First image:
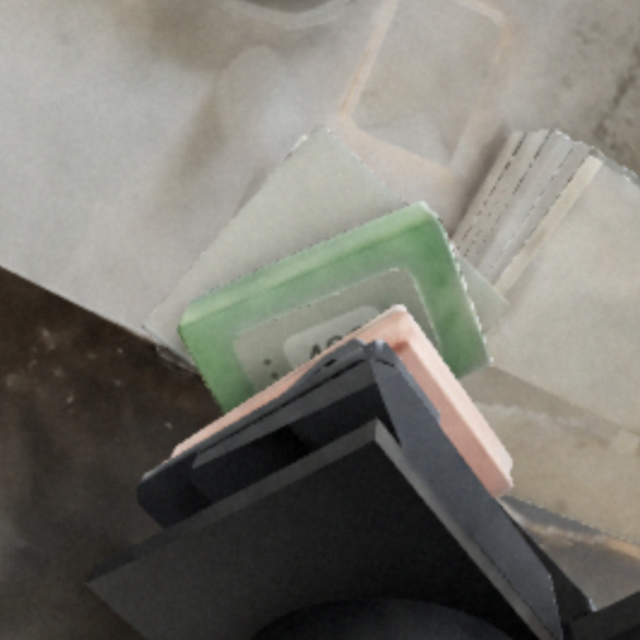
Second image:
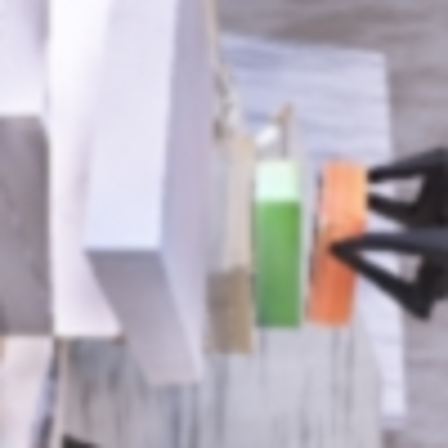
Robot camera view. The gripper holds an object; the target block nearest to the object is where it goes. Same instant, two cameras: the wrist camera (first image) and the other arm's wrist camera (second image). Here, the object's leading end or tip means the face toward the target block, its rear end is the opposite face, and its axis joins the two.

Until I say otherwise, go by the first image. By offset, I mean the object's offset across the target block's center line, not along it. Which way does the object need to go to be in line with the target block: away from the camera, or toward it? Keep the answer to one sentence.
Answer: It needs to go toward the camera.
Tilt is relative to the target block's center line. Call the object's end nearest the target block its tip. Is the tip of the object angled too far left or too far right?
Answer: Too far right
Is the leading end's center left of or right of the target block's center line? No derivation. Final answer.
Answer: Left
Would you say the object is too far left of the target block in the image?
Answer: Yes
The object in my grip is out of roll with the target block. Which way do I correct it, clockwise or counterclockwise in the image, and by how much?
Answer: Clockwise, by 12.6°.
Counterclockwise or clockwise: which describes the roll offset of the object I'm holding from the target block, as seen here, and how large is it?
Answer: Counterclockwise, 12.6°.
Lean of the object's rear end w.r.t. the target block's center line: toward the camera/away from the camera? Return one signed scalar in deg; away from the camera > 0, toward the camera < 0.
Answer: -1.1
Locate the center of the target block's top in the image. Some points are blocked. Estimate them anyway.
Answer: [339, 348]
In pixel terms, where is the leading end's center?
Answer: [334, 445]
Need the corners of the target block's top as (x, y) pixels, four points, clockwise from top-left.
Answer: [173, 329], [440, 215], [495, 366], [251, 464]
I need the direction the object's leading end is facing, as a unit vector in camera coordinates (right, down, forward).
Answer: [0.00, -0.35, 0.94]
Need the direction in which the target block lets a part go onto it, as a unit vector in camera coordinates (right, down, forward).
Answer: [-0.10, -0.35, 0.93]
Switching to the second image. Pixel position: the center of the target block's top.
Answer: [301, 243]
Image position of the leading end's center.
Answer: [313, 242]
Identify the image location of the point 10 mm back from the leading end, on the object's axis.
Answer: [328, 243]
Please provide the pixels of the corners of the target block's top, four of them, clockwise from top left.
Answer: [301, 158], [301, 198], [300, 329], [300, 282]
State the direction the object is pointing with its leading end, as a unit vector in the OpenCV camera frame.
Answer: [-0.99, -0.10, 0.03]
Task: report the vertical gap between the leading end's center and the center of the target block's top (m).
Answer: 0.008 m
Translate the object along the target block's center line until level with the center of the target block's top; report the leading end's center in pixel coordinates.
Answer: [301, 242]
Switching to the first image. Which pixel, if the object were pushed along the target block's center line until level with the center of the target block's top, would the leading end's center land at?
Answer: [332, 433]
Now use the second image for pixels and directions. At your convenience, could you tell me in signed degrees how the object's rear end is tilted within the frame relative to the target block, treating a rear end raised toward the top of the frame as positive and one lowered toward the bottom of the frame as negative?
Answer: -5.8°
